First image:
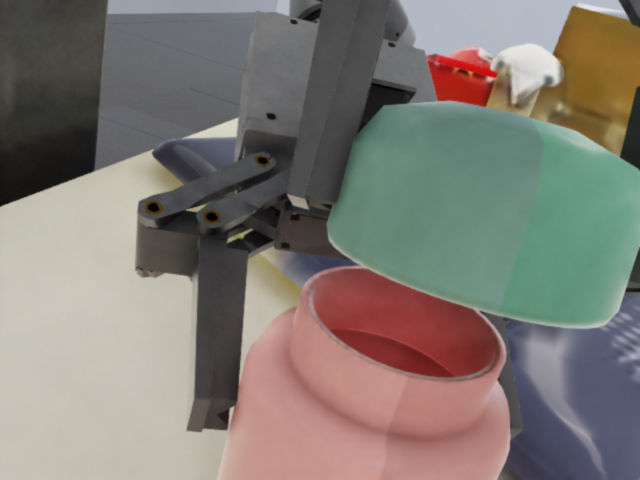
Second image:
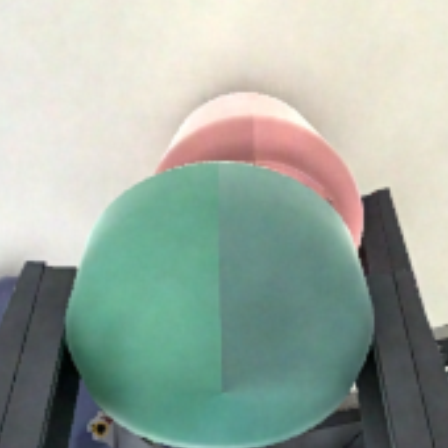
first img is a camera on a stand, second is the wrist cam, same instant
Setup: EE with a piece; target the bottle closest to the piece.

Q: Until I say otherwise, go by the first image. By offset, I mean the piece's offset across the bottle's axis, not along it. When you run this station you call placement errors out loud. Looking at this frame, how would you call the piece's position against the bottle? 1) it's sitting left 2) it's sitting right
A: 2
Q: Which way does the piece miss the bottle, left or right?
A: right
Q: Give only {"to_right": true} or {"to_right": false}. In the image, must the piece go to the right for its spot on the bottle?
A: {"to_right": false}
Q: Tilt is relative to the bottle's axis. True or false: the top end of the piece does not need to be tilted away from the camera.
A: True
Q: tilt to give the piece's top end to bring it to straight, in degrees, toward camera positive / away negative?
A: +12°
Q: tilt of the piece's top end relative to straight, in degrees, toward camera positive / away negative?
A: -12°
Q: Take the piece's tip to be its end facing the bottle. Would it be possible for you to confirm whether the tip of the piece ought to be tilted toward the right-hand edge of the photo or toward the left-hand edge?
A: It ought to be tilted toward the left-hand edge.
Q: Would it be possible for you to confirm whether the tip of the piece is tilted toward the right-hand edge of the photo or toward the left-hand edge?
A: It is tilted toward the right-hand edge.
